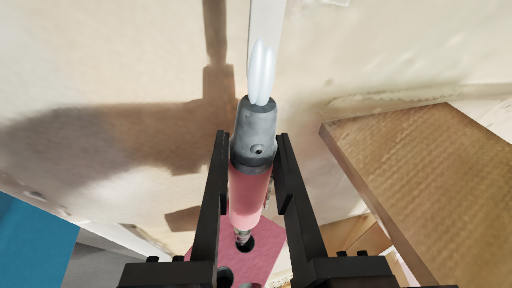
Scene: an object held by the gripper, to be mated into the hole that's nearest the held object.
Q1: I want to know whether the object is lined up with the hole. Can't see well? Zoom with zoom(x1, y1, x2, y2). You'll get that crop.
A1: zoom(190, 180, 290, 280)
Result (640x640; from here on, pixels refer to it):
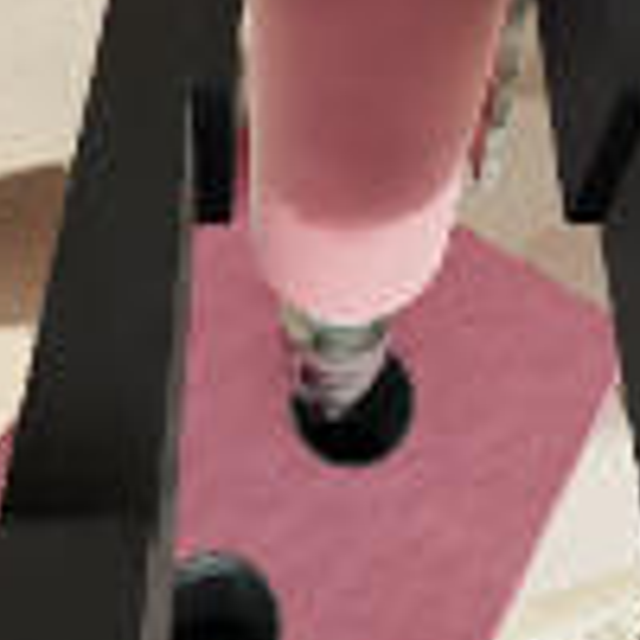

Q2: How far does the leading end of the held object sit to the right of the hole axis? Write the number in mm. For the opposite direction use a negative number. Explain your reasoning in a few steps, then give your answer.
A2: Leading end at (331, 362), hole at (352, 399)
Gap along the axis ≈ 9.6 mm
Pushed straight in, it lands at (328, 384)
Its miss has a component of 26.8 px left
Scale that way ≈ 5.94 px/mm
Offset = 26.8 / 5.94 = 4.5 mm
Answer: -4.5

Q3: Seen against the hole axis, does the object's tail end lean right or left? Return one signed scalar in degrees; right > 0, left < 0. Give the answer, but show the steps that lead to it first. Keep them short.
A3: Leading end at (331, 362)
50 mm back along its center line: (348, 222)
If it were straight, that would be at (351, 222)
The difference has a component of 2.6 px left
At about 7.31 px/mm, that's 2.6 / 7.31 = 0.4 mm
Its tail end leans asin(0.4 / 50) = 0° that way
Answer: 0

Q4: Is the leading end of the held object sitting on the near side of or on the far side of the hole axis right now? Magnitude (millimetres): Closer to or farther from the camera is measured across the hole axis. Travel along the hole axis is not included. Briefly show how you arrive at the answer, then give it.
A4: Leading end at (331, 362), hole at (352, 399)
Gap along the axis ≈ 9.6 mm
Pushed straight in, it lands at (328, 384)
Its miss has a component of 11.0 px to the far side
Scale that way ≈ 6.21 px/mm
Offset = 11.0 / 6.21 = 1.8 mm
Answer: far side, 1.8 mm

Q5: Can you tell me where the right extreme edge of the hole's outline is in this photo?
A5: (411, 409)

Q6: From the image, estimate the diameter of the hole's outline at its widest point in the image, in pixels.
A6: 124 px

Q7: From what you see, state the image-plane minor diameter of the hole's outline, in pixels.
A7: 118 px

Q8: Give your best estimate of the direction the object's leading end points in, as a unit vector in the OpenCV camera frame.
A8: [-0.10, 0.70, 0.70]
